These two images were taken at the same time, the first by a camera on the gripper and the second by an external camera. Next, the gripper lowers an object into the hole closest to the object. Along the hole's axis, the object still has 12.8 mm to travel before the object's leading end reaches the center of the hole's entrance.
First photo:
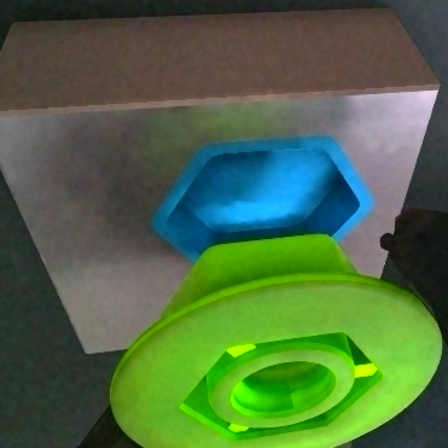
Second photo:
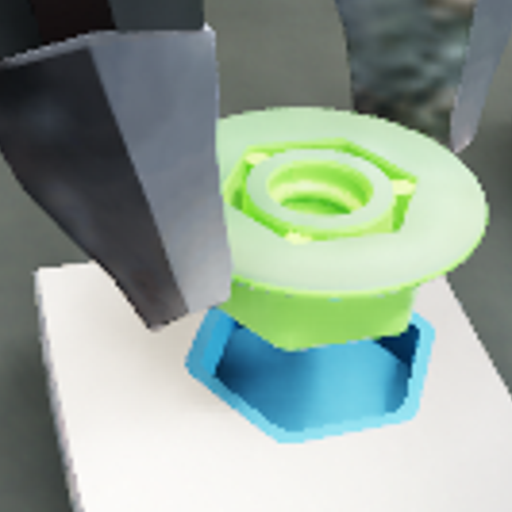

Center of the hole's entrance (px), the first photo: [265, 214]
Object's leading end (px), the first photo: [267, 302]
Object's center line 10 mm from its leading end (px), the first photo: [281, 375]
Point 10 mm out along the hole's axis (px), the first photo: [276, 273]
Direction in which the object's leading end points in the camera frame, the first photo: [-0.17, -0.61, 0.78]
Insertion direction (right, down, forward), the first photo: [-0.15, -0.68, 0.71]
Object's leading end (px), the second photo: [312, 278]
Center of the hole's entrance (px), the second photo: [313, 346]
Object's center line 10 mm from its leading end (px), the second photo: [318, 201]
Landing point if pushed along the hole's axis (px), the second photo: [306, 360]
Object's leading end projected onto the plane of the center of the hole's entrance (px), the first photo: [255, 224]
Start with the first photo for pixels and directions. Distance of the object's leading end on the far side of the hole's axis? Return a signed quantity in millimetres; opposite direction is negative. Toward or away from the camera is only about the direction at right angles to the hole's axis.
+2
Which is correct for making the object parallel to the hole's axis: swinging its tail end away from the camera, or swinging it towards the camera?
Away
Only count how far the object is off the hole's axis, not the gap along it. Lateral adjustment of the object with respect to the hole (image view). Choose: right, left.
Right
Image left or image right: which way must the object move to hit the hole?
Image right
